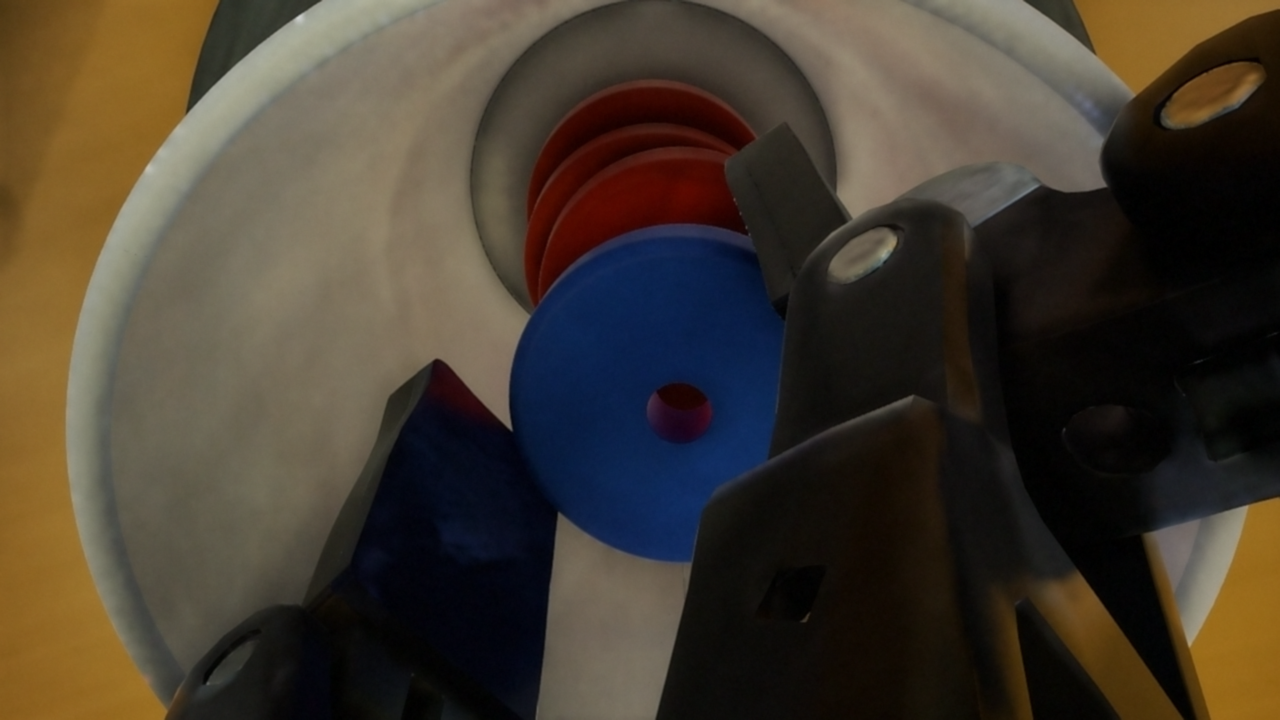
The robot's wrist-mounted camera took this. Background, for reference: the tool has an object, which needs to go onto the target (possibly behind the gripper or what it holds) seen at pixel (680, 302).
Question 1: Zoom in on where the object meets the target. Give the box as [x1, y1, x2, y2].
[380, 0, 960, 580]
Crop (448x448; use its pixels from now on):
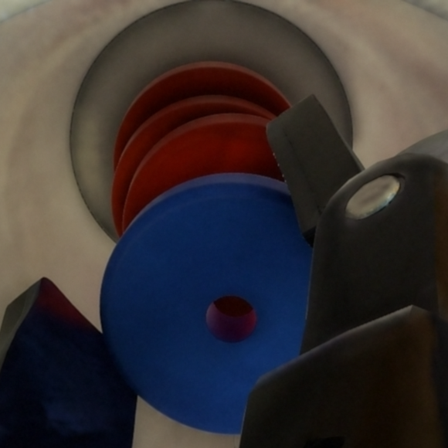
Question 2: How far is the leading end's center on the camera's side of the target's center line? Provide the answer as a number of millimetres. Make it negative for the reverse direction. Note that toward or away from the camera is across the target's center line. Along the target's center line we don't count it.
-2
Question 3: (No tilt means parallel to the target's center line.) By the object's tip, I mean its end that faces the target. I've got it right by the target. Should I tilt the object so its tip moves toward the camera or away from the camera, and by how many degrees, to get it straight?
Tip toward the camera, 6°
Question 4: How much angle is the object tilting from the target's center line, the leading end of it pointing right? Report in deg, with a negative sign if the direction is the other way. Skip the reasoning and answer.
5
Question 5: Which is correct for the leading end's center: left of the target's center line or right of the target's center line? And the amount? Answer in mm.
0 mm
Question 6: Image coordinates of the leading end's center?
x=235, y=294
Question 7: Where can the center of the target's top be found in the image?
x=231, y=233
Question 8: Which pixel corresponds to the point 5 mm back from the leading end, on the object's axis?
x=233, y=306
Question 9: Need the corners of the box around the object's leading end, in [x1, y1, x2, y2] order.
[112, 171, 362, 407]
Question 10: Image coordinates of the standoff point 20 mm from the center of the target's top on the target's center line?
x=235, y=282
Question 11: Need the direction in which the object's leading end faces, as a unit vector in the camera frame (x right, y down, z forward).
[0.10, -0.32, 0.94]
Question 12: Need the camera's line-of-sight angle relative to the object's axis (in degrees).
20°
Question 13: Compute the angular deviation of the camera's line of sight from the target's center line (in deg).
21°
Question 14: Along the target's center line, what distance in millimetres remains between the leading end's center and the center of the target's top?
19 mm
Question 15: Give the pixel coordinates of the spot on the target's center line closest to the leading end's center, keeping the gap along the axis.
x=235, y=281
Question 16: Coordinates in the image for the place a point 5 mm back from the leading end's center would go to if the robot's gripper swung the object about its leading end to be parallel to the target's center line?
x=236, y=309
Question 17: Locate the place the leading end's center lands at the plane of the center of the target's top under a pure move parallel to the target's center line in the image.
x=231, y=246
